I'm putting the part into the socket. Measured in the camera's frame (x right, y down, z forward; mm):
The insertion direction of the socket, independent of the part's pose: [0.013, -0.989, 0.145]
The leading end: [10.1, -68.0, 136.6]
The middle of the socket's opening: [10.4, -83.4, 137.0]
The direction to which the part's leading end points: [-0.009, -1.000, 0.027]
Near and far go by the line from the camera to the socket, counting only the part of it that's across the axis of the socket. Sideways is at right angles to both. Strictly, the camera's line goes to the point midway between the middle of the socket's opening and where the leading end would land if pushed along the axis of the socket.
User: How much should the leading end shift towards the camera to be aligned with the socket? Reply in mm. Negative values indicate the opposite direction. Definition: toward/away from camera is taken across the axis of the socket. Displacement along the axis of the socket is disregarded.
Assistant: +1.8

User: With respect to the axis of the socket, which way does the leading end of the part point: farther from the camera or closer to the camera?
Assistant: Closer

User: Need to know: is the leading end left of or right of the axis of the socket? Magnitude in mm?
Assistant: Left, 0.2 mm

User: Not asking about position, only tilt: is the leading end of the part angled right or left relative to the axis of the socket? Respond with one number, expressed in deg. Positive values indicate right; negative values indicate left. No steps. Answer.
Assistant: -1
